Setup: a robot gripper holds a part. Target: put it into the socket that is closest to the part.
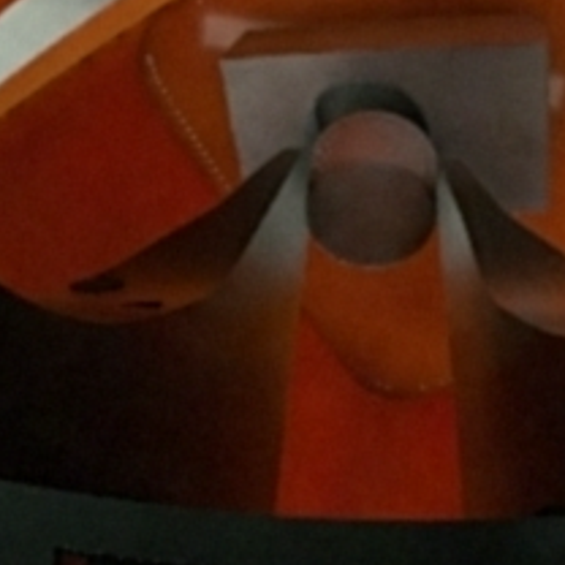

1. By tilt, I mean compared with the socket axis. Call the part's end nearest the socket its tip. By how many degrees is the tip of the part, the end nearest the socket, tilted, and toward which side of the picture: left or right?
6.0° to the left
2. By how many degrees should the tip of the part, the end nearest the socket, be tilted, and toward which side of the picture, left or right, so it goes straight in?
6.0° to the right
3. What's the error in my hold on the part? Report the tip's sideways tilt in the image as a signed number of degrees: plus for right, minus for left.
-6.0°
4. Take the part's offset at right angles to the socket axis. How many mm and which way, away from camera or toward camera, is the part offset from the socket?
4.1 mm away from the camera.
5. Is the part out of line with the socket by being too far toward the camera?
No
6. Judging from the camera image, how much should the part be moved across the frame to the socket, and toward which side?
3.7 mm toward the left
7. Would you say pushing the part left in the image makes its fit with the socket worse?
No
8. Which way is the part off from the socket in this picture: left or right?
right
